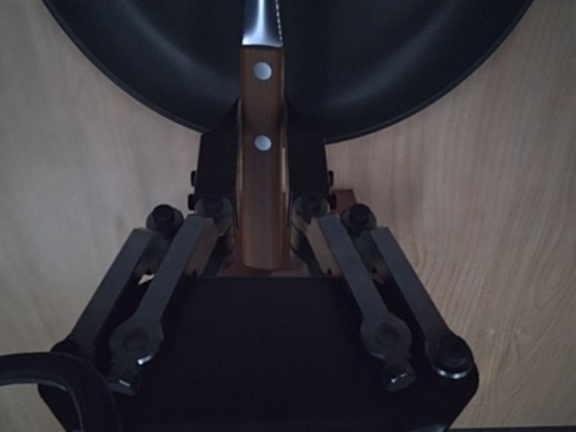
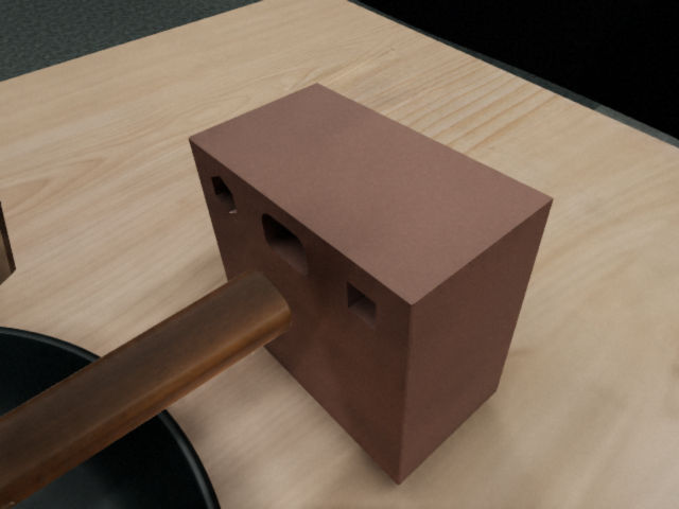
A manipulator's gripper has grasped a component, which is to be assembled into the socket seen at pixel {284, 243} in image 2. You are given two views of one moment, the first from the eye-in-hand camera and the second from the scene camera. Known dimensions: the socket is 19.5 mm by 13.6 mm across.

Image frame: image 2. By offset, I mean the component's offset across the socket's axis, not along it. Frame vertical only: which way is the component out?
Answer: Toward the bottom
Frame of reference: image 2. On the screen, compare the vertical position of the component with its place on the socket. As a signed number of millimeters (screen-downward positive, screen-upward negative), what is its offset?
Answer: +9.9 mm
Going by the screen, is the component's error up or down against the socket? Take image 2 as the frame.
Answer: The error is down on the screen.
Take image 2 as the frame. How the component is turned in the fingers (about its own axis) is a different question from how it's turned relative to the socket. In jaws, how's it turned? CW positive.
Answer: +13°
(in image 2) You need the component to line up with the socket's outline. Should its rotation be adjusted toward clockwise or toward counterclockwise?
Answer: It should be adjusted toward counterclockwise.
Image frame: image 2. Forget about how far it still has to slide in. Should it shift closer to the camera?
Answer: No
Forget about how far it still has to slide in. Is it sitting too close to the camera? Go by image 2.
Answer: Yes
